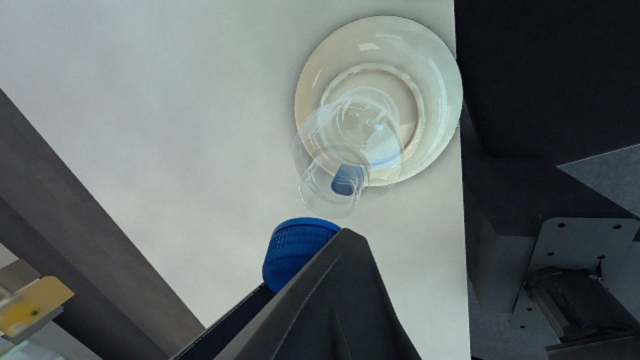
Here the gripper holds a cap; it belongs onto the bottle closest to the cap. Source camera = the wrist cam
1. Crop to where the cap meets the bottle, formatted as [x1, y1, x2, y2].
[190, 120, 390, 320]
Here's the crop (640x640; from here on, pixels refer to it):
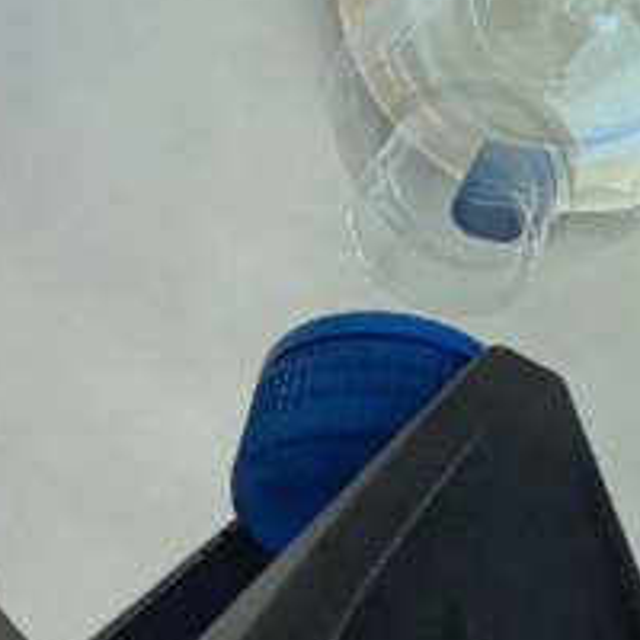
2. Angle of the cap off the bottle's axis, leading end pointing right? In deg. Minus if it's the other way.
-15
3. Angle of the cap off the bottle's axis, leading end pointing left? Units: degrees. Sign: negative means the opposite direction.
15
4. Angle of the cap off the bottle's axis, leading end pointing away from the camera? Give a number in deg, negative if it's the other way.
-6
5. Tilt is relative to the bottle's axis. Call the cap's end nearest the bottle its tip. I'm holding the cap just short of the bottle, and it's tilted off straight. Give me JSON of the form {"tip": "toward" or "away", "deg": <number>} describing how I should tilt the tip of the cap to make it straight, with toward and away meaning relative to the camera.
{"tip": "away", "deg": 6}
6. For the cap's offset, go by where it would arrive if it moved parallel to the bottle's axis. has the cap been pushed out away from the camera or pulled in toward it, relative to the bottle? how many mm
pushed out away from the camera, 14.8 mm
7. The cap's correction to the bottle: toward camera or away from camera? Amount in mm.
Toward camera, 14.8 mm.
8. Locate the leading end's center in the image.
(387, 393)
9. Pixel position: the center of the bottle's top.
(439, 238)
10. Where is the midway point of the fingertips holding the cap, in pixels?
(420, 420)
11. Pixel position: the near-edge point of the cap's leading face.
(429, 317)
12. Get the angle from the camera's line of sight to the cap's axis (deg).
57 degrees
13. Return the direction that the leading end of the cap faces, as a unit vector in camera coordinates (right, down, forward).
[0.08, -0.64, 0.77]
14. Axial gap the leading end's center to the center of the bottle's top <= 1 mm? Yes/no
No
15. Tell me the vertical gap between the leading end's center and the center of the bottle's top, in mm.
14.4 mm
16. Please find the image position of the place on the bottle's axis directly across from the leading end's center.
(406, 304)
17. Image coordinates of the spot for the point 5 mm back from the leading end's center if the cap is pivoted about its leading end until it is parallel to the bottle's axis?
(374, 423)
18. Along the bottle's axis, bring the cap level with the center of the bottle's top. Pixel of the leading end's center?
(420, 321)
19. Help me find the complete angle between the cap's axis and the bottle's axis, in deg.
16 degrees
